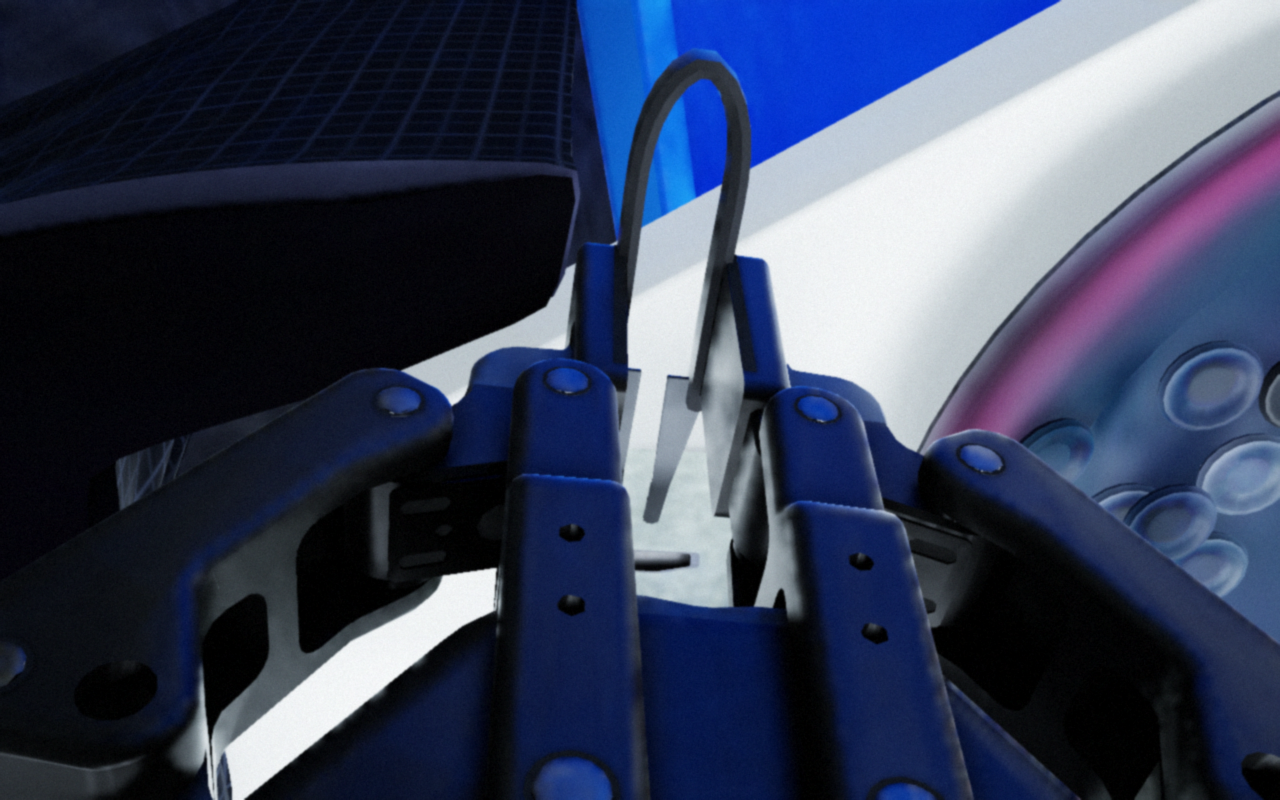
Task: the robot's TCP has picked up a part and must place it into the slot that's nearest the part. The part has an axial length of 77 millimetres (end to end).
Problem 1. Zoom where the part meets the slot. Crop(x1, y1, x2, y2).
crop(450, 300, 820, 670)
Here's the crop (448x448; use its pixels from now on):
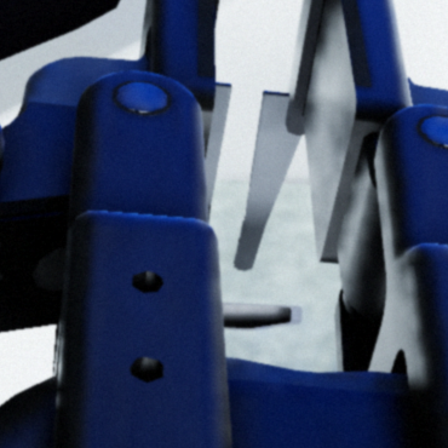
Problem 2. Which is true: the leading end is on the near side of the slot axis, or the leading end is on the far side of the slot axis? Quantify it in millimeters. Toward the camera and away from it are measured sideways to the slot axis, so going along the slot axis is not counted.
near side, 1.4 mm
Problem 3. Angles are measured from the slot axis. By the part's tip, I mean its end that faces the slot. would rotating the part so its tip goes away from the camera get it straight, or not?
yes
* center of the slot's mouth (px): (231, 316)
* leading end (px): (218, 265)
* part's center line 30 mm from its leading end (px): (249, 74)
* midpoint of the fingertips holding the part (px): (258, 3)
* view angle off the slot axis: 50°
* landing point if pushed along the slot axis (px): (218, 322)
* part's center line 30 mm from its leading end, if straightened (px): (220, 78)
